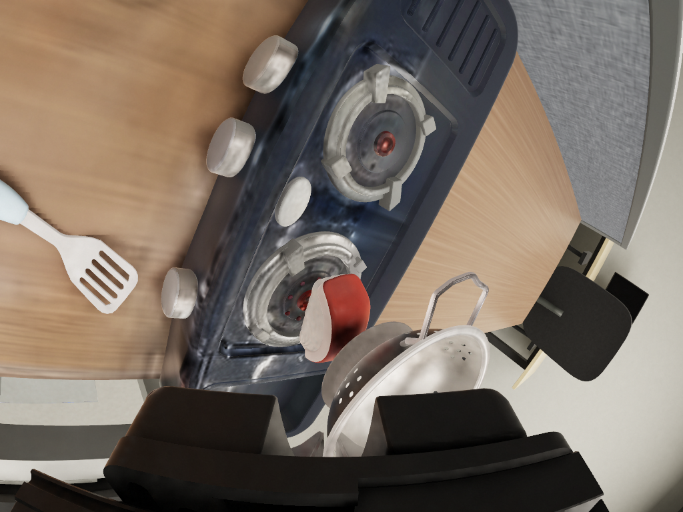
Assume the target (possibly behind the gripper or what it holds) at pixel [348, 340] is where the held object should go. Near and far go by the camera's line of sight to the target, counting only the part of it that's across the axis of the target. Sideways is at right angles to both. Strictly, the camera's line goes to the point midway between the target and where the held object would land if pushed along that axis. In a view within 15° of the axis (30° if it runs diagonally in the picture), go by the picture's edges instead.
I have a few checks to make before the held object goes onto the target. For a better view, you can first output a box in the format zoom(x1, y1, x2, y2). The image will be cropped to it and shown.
zoom(300, 320, 430, 450)
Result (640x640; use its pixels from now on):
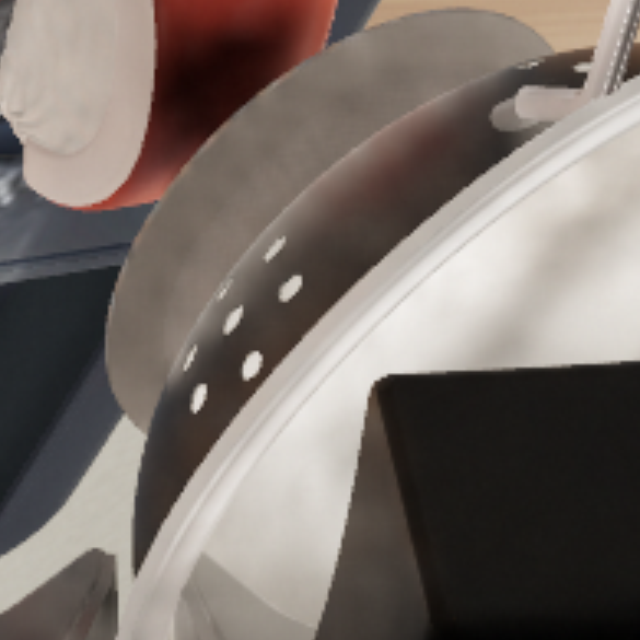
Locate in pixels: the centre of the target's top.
x=236, y=100
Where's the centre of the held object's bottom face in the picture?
x=351, y=244
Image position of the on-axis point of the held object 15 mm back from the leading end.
x=434, y=329
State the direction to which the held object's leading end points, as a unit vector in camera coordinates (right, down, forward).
[-0.51, -0.37, 0.78]
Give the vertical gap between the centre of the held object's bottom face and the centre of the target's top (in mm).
20.8
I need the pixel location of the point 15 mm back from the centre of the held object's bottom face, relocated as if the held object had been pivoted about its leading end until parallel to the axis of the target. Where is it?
x=443, y=337
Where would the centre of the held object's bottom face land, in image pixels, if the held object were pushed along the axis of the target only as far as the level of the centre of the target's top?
x=234, y=123
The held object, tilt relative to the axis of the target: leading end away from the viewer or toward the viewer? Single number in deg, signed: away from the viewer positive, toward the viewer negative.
+11
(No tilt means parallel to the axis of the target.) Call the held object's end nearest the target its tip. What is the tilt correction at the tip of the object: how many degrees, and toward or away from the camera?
11° toward the camera
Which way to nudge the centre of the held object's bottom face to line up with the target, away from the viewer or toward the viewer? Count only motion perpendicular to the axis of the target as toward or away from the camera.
toward
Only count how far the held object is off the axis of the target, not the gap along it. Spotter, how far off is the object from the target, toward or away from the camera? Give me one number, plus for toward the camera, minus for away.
-3.6 mm
